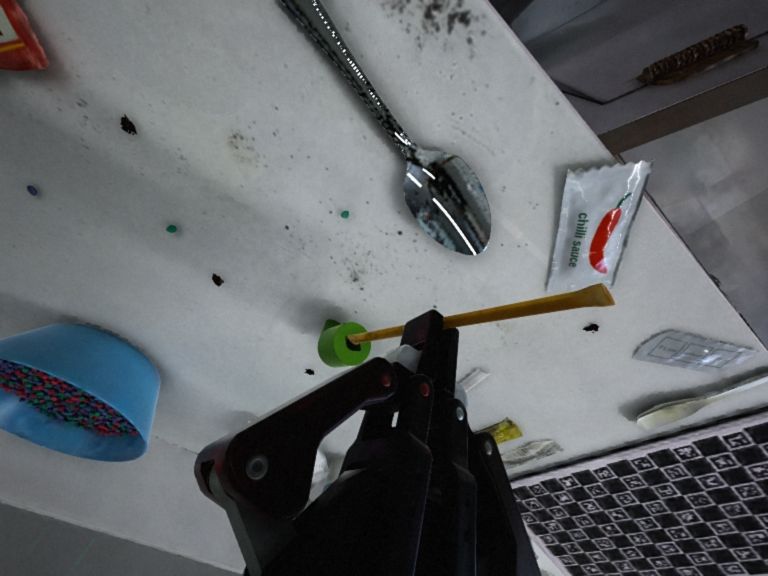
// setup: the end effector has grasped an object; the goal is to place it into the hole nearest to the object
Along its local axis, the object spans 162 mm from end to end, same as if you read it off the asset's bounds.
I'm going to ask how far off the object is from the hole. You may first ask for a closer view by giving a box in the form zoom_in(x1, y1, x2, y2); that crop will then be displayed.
zoom_in(290, 300, 390, 400)
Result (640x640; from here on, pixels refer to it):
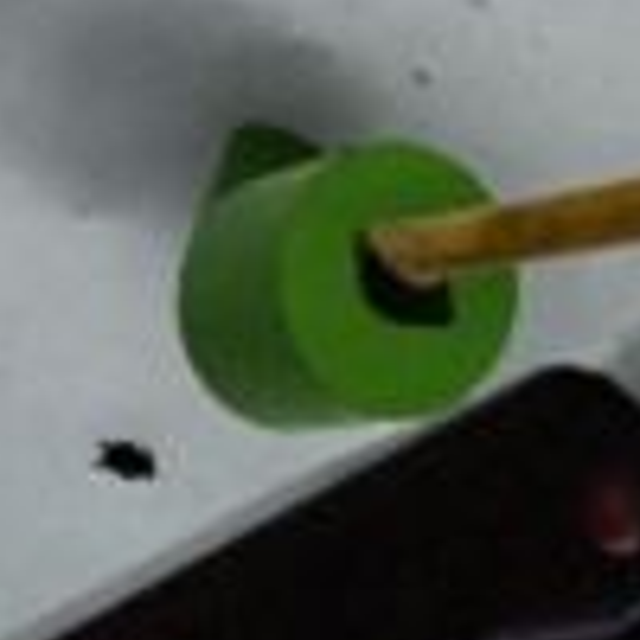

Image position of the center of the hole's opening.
(404, 277)

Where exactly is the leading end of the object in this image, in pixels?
(397, 254)

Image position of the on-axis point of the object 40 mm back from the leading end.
(601, 217)

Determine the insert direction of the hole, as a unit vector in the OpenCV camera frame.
[-0.57, 0.25, 0.78]

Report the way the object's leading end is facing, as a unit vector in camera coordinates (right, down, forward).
[-0.57, 0.22, 0.80]

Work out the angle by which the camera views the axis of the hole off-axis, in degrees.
30°

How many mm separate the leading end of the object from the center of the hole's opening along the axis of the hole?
14.1 mm

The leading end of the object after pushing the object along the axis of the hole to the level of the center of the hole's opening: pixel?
(337, 268)

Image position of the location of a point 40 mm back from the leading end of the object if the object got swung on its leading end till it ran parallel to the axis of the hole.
(604, 204)

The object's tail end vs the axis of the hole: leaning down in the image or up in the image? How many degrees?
Down, 2°

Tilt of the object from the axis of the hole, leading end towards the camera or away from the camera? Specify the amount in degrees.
Away, 1°

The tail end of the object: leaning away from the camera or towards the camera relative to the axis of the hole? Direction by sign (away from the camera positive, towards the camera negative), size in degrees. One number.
-1

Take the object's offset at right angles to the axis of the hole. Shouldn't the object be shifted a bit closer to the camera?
No

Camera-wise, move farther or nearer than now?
Farther
